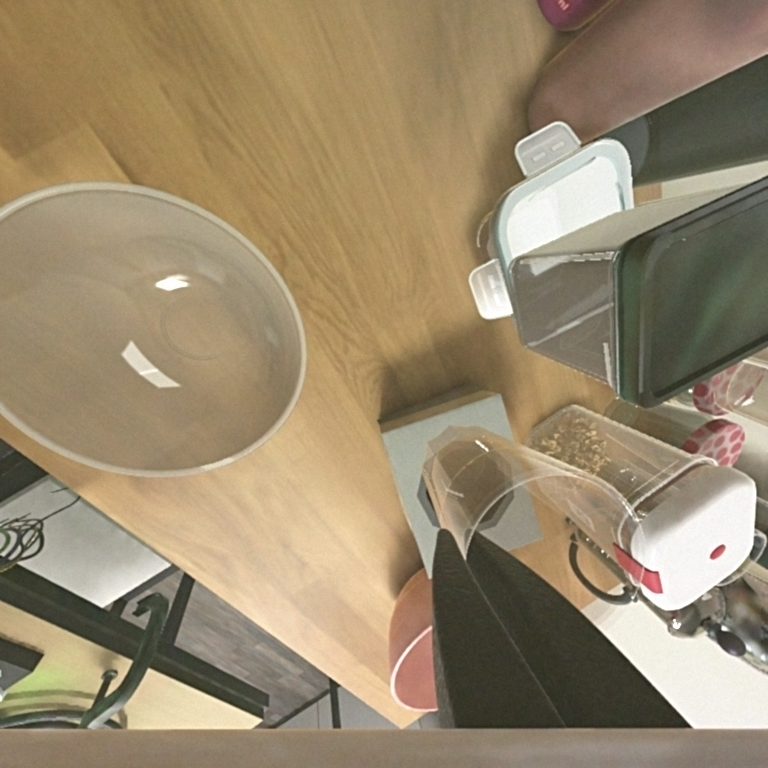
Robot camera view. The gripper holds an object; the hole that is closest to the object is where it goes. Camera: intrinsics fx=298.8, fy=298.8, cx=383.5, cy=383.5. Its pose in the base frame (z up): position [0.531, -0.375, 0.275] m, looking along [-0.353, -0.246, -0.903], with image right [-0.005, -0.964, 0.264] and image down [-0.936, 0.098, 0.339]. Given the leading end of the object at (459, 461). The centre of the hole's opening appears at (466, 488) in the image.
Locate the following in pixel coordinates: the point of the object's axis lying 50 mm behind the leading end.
(481, 485)
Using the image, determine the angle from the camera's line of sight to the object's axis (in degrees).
25.4°
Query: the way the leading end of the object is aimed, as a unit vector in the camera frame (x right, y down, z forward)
[-0.06, -0.07, 1.00]
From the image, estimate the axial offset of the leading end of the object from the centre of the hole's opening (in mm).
8 mm
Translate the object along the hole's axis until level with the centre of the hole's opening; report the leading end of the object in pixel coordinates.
(457, 458)
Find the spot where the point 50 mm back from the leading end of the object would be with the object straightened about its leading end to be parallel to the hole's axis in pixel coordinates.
(481, 484)
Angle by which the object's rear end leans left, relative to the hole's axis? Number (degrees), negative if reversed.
-0.1
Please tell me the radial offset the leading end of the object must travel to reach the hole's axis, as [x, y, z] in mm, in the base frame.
[-26.5, -6.7, 9.8]
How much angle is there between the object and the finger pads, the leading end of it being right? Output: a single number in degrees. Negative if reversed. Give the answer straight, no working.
-2.8
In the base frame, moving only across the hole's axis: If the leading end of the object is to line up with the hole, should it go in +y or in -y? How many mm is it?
-y, 7 mm
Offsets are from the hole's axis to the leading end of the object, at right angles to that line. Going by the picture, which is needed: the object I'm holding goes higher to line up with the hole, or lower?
lower
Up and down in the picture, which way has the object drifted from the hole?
Up
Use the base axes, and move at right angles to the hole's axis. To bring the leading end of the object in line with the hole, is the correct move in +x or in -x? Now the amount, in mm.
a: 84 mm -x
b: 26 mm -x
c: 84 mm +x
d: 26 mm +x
b
